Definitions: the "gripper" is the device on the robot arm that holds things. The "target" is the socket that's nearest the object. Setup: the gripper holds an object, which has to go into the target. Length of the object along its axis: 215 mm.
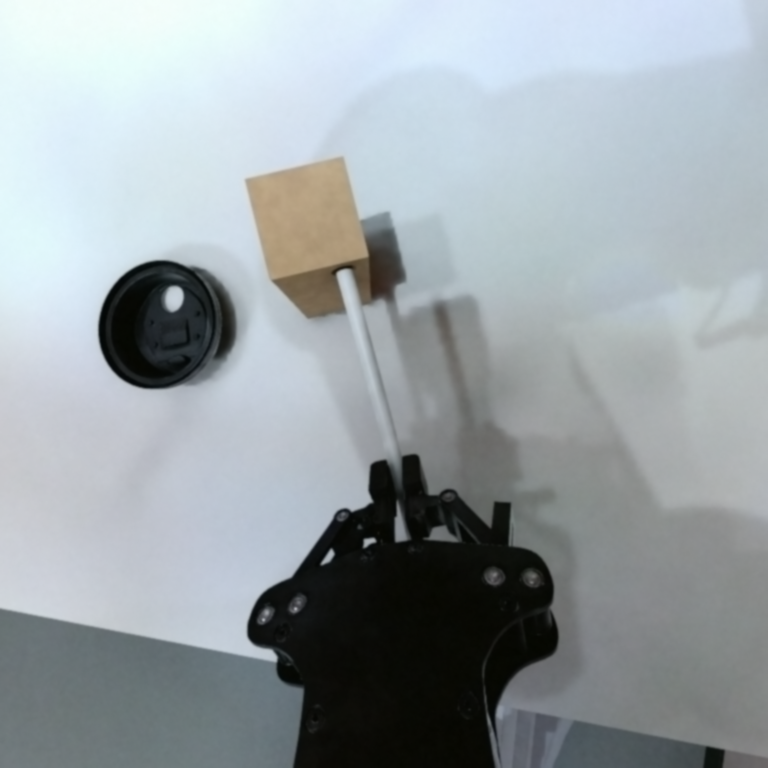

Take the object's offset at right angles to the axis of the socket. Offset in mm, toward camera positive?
3.1 mm
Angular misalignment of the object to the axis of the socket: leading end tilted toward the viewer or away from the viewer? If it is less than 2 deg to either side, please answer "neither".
neither
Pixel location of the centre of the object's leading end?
[344, 272]
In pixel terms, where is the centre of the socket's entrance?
[343, 270]
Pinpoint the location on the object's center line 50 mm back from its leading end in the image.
[371, 375]
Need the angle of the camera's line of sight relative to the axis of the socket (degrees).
71 deg
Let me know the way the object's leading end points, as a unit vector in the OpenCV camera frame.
[-0.25, -0.97, 0.00]
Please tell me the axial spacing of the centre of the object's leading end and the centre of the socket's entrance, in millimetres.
1.8 mm
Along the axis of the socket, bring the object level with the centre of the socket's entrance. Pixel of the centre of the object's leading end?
[343, 268]
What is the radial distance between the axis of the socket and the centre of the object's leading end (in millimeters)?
3.1 mm
